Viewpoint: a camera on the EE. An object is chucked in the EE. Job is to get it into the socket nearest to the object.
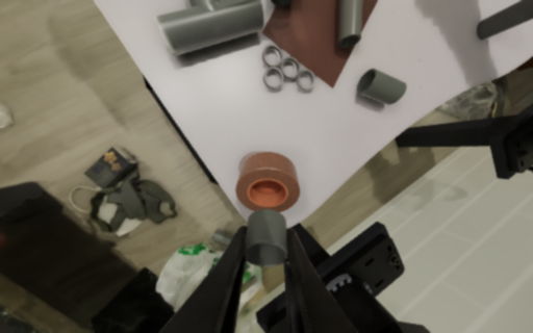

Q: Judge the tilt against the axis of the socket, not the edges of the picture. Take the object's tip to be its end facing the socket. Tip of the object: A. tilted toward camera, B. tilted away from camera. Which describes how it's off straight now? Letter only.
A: B

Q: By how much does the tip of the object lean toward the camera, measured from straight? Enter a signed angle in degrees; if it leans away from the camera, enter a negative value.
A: -4.3°
